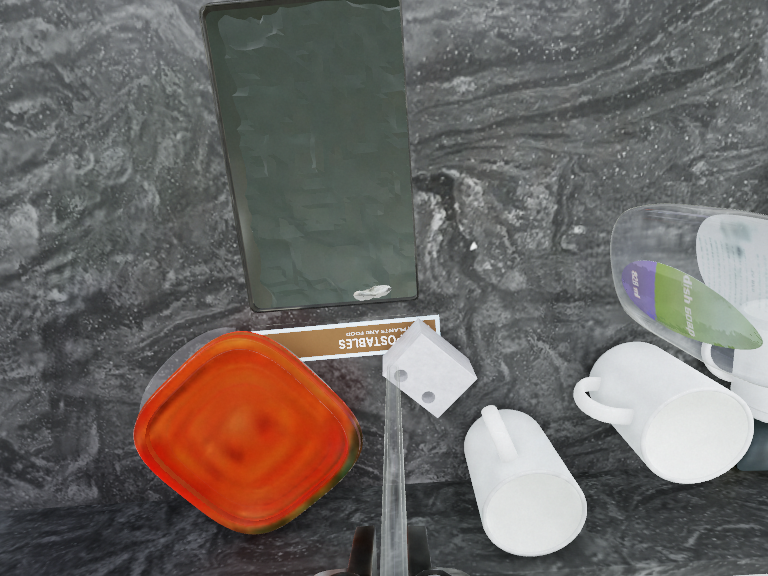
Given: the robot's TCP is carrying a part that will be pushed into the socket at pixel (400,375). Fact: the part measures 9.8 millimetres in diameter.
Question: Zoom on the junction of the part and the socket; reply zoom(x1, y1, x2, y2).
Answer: zoom(340, 310, 440, 410)
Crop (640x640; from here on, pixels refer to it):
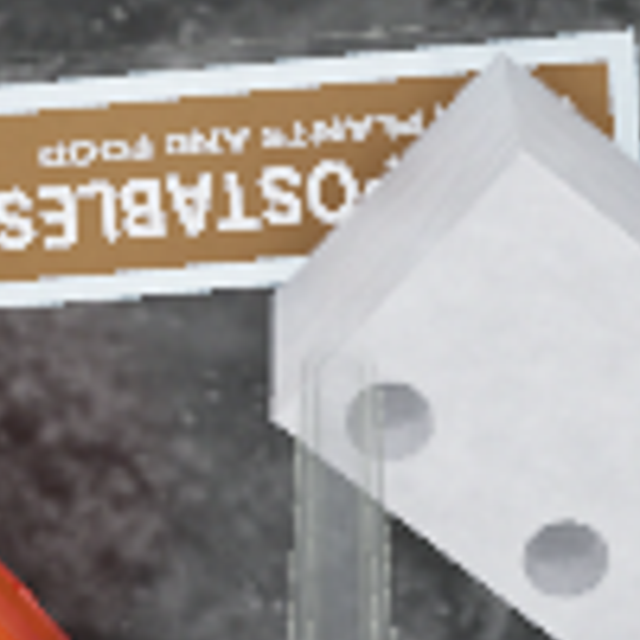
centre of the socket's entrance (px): (389, 421)
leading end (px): (339, 376)
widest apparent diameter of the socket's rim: 89 px
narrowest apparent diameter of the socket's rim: 80 px
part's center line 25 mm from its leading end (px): (339, 453)
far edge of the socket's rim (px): (392, 462)
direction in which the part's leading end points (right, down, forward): [0.02, -0.17, 0.99]
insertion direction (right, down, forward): [0.00, -0.26, 0.96]
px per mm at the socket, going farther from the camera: 7.2
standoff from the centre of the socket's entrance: 4 mm
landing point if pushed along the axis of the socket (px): (338, 361)
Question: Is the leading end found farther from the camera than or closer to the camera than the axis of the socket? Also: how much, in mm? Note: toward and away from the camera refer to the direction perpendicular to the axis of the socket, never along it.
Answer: 9 mm closer
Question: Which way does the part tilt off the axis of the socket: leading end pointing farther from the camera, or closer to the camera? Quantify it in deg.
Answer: 5.6° farther
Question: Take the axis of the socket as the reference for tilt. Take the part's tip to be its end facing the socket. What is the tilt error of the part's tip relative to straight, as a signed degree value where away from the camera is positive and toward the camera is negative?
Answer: +5.6°
